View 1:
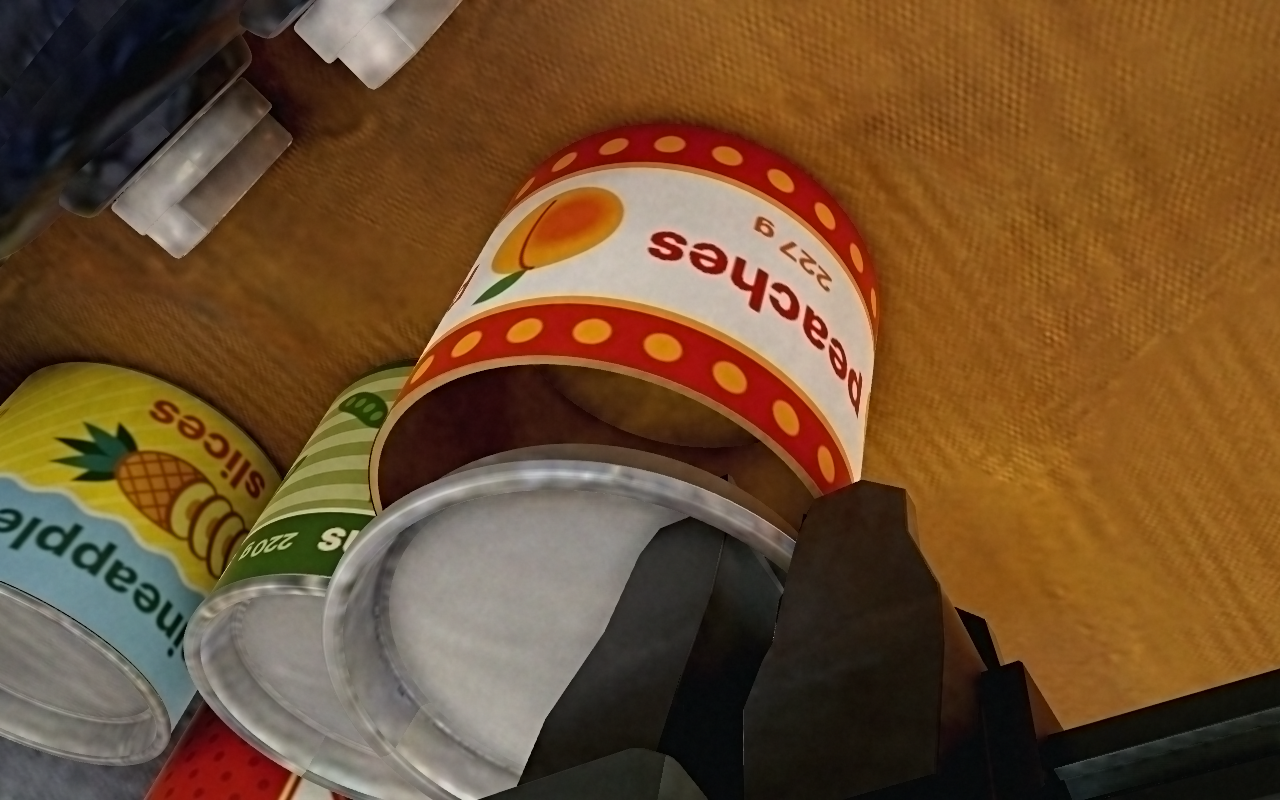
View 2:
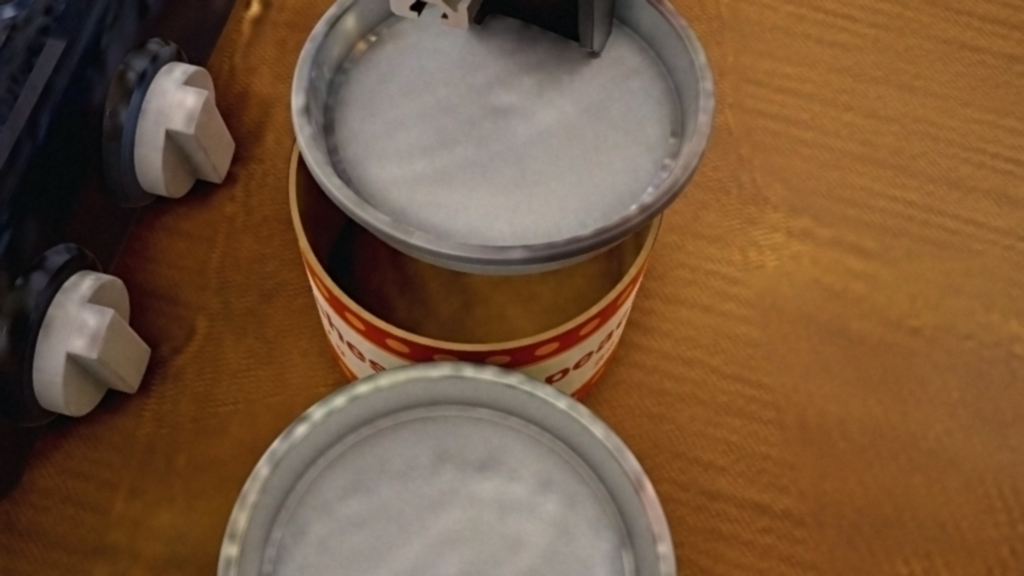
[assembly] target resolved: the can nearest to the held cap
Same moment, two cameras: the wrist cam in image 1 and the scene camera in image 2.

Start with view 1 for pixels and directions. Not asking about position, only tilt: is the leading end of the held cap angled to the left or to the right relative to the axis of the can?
left
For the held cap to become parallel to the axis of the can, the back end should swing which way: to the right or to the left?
left
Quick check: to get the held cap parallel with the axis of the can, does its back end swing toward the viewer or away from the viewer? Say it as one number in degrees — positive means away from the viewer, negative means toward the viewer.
10
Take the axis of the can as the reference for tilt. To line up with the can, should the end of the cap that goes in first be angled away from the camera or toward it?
toward
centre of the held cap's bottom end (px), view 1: (606, 637)
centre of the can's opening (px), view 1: (600, 542)
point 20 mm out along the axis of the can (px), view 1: (557, 668)
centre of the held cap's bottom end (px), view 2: (503, 123)
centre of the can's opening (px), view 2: (477, 175)
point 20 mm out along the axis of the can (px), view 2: (478, 115)
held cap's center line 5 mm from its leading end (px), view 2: (503, 103)
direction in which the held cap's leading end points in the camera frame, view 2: [-0.02, 0.54, 0.84]
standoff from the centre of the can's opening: 14.0 mm
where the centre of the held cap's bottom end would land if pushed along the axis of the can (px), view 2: (501, 164)
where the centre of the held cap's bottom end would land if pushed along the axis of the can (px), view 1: (633, 551)
